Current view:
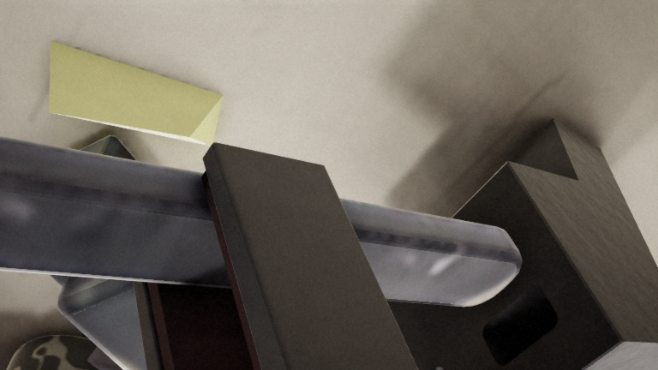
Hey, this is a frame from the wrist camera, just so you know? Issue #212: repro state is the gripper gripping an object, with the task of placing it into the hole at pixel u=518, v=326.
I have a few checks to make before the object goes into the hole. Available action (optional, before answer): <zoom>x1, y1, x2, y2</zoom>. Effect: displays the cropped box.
<zoom>250, 20, 600, 370</zoom>
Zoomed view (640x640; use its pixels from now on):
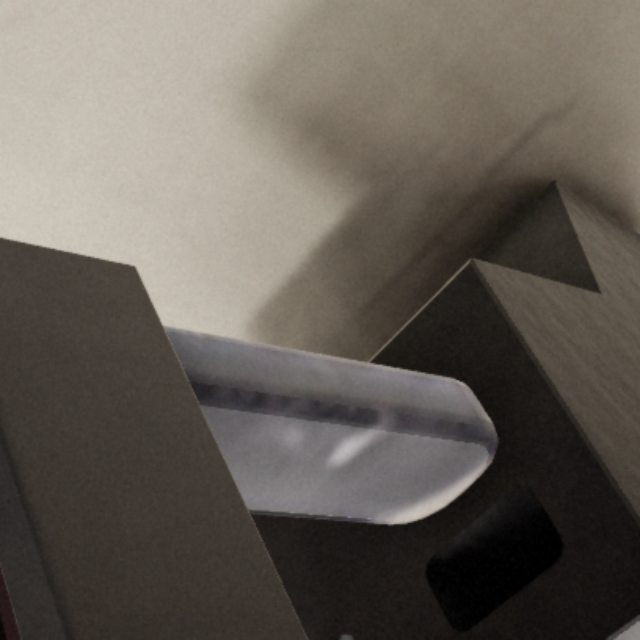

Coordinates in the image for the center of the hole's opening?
[491, 559]

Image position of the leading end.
[458, 456]

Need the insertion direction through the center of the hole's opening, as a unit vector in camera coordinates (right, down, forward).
[0.78, 0.16, 0.61]

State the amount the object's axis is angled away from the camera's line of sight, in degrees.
39

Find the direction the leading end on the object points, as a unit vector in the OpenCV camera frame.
[0.78, 0.15, 0.60]

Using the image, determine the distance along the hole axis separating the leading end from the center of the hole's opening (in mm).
10.3

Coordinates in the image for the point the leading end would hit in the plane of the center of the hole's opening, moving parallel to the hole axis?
[512, 464]

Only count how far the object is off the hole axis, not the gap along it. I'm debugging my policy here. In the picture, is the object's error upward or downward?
Upward

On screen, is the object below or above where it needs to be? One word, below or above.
above

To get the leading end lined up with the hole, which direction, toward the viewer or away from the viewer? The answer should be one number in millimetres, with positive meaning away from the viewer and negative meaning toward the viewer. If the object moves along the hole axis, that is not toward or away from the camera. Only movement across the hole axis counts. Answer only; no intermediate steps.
2.2

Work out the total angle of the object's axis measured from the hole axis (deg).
1
